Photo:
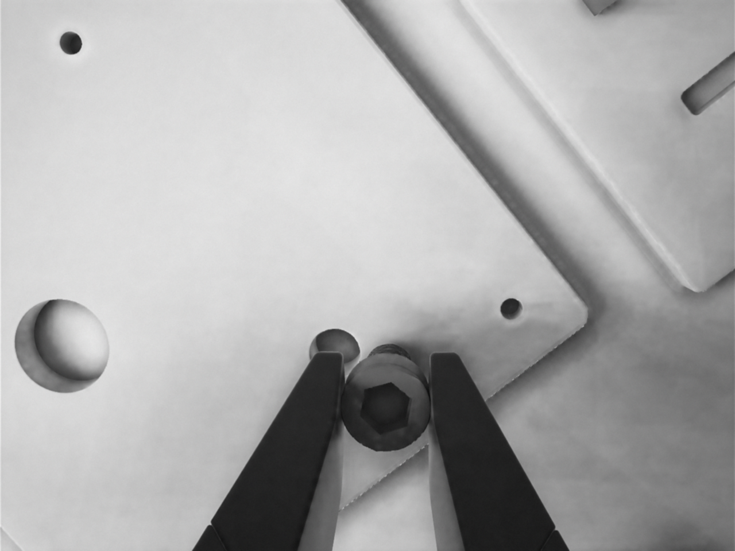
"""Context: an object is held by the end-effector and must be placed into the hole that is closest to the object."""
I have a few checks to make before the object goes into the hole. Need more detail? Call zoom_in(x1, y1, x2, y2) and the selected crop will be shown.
zoom_in(230, 240, 510, 520)
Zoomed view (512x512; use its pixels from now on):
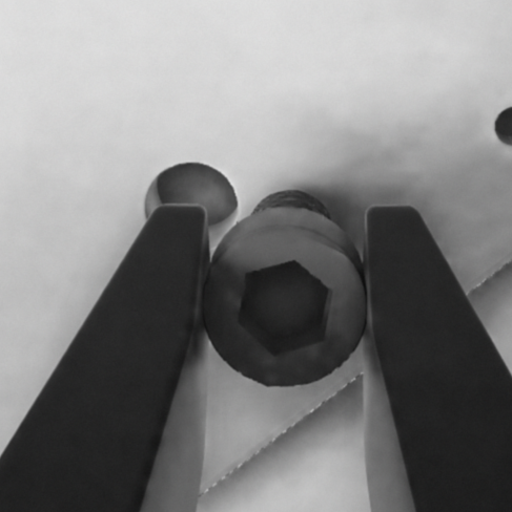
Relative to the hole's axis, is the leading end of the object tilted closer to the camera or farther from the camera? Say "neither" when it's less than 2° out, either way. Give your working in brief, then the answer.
Leading end at (290, 231)
20 mm back along its center line: (286, 282)
If it were straight, that would be at (283, 296)
The difference has a component of 14.5 px closer to the camera
At about 11.6 px/mm, that's 14.5 / 11.6 = 1.2 mm
Its back end leans asin(1.2 / 20) = 3° that way, so its leading end points farther from the camera
Answer: Farther
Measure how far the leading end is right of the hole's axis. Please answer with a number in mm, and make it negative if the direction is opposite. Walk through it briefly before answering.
Leading end at (290, 231), hole at (191, 208)
Gap along the axis ≈ 0.5 mm
Pushed straight in, it lands at (290, 229)
Its miss has a component of 100.9 px right
Scale that way ≈ 10.38 px/mm
Offset = 100.9 / 10.38 = 9.7 mm
Answer: 9.7
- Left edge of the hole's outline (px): (146, 197)
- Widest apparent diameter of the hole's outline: 92 px
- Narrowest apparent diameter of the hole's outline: 89 px
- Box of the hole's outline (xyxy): [145, 163, 237, 252]
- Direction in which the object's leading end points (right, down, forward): [0.04, -0.10, 0.99]
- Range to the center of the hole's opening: 14.4 cm
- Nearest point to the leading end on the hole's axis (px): (191, 209)
